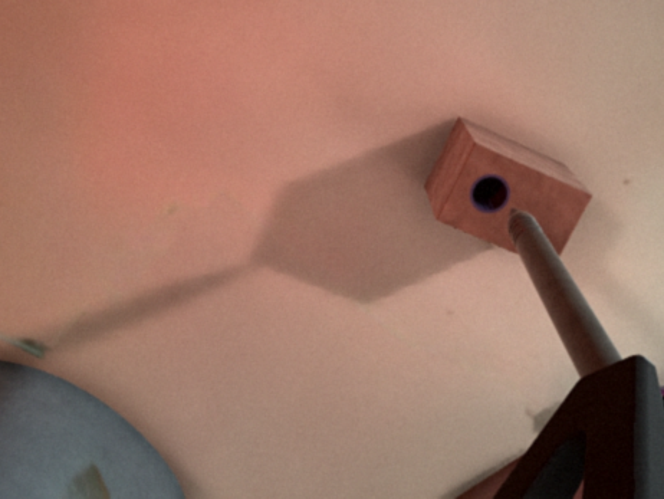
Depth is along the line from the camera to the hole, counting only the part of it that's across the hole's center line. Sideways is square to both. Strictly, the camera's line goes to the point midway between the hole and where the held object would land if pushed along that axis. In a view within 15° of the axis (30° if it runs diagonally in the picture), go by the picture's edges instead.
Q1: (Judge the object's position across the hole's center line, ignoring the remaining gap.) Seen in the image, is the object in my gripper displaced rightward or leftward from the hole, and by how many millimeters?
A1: Rightward, 3 mm
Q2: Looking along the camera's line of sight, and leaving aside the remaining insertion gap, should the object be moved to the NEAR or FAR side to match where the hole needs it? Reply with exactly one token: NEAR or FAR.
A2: NEAR
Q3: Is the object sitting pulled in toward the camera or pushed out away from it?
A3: Pushed out away from the camera, 4 mm.
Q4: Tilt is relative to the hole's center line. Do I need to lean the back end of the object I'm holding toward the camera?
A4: No.
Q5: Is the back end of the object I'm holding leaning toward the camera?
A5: Yes.
